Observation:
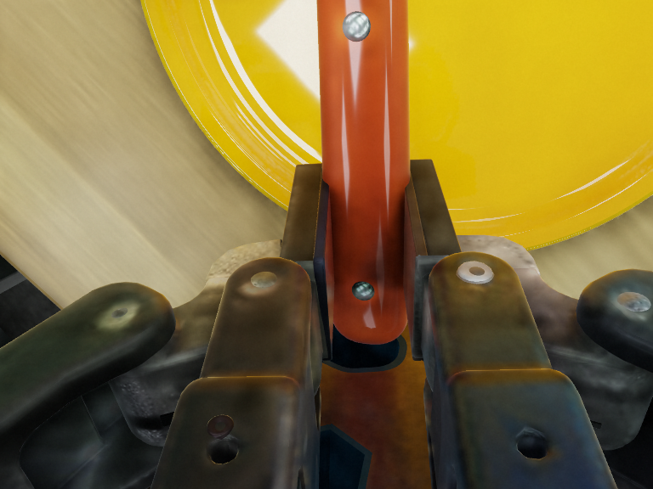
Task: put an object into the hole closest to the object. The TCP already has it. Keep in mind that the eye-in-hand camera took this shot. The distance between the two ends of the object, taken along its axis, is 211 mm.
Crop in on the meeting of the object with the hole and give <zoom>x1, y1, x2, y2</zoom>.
<zoom>180, 80, 550, 450</zoom>
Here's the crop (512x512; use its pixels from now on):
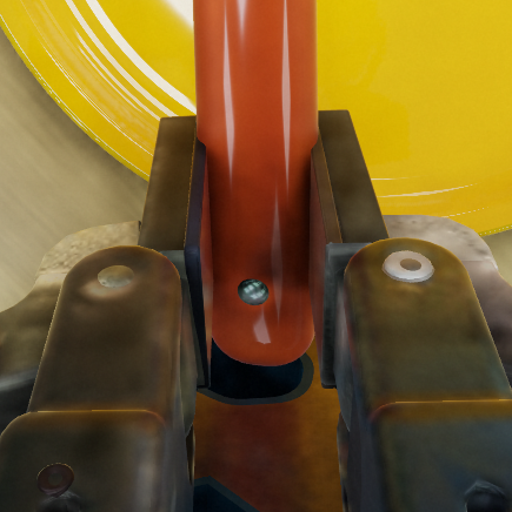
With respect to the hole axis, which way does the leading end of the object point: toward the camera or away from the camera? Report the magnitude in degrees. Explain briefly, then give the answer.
Leading end at (263, 357)
50 mm back along its center line: (253, 55)
If it were straight, that would be at (282, 55)
The difference has a component of 0.8 px away from the camera
At about 2.12 px/mm, that's 0.8 / 2.12 = 0.4 mm
Its rear end leans asin(0.4 / 50) = 0° that way
Final answer: 0°
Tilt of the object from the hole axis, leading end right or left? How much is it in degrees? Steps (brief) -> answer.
Leading end at (263, 357)
50 mm back along its center line: (253, 55)
If it were straight, that would be at (282, 55)
The difference has a component of 28.9 px left
At about 7.62 px/mm, that's 28.9 / 7.62 = 3.8 mm
Its rear end leans asin(3.8 / 50) = 4° that way, so its leading end points right
Final answer: 4° right
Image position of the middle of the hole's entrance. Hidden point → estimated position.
(242, 364)
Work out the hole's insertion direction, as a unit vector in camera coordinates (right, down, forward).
[-0.01, 0.88, 0.48]
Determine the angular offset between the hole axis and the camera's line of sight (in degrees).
51
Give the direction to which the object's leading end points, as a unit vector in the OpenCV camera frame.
[0.06, 0.88, 0.47]
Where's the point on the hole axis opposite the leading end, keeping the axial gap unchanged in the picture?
(242, 356)
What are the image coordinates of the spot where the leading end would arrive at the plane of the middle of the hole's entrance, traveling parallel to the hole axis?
(262, 365)
